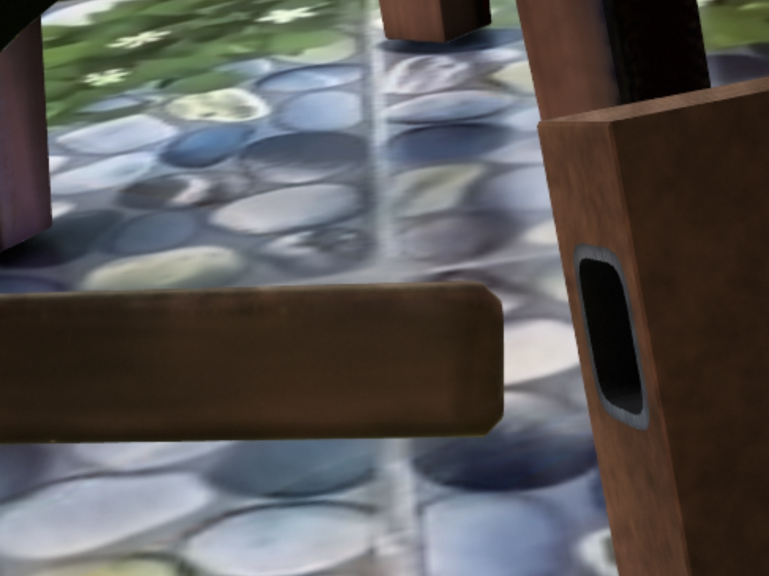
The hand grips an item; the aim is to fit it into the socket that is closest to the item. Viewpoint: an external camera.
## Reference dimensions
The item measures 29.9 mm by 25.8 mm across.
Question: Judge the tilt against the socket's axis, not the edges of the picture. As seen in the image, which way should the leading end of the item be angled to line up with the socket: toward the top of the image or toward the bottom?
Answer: top

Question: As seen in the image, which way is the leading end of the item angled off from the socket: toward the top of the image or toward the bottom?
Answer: bottom

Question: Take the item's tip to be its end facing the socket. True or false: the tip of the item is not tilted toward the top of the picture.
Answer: True

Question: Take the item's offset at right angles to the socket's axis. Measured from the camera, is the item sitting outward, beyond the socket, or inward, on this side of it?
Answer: Inward

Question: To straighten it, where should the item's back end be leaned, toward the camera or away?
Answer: It should be leaned toward the camera.

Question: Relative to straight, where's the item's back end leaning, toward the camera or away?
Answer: It's leaning away from the camera.
